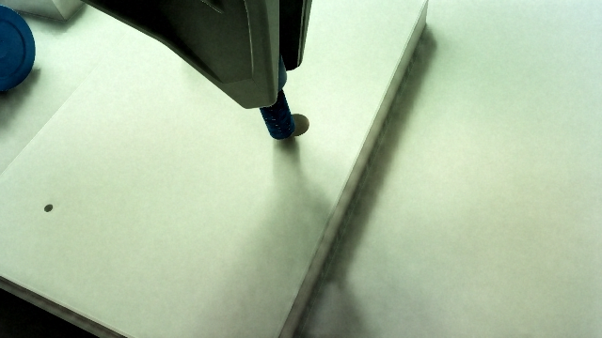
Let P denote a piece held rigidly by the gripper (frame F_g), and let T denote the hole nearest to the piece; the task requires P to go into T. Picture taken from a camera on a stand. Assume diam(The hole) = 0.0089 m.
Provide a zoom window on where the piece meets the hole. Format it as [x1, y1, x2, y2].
[230, 80, 330, 180]
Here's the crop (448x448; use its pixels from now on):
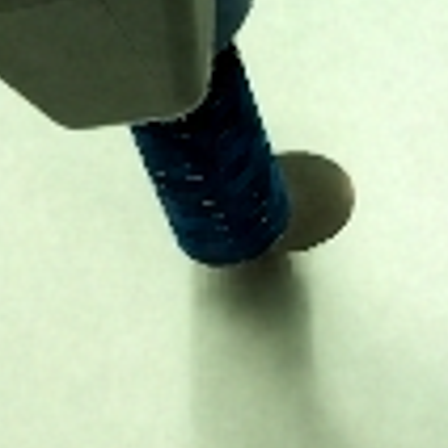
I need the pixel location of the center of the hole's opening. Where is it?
[290, 200]
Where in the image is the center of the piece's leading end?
[234, 223]
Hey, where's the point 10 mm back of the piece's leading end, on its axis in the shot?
[198, 123]
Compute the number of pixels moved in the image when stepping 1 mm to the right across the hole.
14.3
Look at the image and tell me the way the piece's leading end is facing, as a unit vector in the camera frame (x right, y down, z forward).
[0.20, 0.58, 0.79]
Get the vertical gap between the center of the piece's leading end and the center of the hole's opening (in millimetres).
3
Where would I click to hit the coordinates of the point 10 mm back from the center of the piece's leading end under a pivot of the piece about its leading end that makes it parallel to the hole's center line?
[210, 126]
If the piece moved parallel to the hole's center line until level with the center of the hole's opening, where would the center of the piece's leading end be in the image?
[240, 251]
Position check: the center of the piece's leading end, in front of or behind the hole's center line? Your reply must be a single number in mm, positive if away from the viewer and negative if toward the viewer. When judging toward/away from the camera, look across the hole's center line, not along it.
-3
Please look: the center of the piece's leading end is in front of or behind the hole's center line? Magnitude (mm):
3 mm in front
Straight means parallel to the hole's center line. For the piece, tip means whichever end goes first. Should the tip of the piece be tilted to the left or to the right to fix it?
The tip should be tilted to the left.
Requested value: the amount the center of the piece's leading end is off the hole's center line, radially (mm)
5
